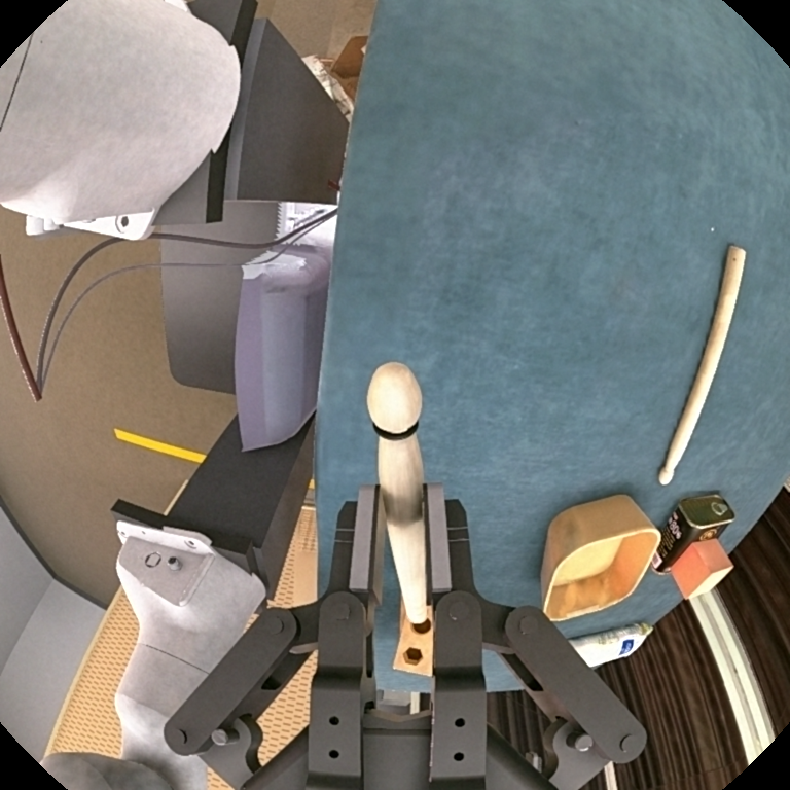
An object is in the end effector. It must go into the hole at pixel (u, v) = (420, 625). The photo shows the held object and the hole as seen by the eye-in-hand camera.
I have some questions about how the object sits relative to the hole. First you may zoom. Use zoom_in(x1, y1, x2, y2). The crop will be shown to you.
zoom_in(350, 560, 460, 670)
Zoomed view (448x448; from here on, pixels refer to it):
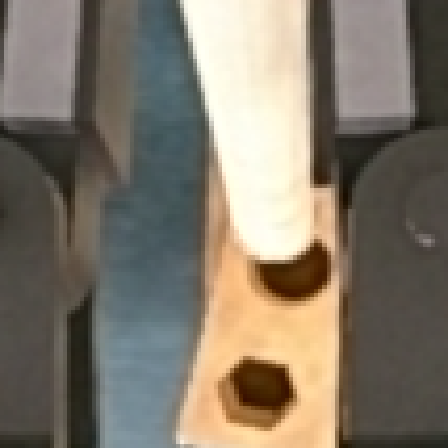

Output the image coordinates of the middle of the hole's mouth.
(289, 267)

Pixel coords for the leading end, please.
(275, 219)

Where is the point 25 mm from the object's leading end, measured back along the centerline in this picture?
(271, 187)

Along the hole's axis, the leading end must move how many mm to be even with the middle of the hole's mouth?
Unclear when looking along the axis: probably 0 to 30 mm. A side view would settle it.

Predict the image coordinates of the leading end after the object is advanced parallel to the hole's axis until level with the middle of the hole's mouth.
(280, 220)

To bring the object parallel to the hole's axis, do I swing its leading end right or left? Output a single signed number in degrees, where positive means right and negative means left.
1

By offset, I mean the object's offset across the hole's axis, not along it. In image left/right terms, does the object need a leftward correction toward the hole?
No

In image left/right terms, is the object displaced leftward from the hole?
Yes

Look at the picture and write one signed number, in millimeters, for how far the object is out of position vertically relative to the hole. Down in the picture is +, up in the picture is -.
-10 mm

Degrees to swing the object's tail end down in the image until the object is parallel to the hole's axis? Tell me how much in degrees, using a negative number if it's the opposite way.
13

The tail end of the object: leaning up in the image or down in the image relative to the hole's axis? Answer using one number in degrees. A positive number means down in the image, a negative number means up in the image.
-13

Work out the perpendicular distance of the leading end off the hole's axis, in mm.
11
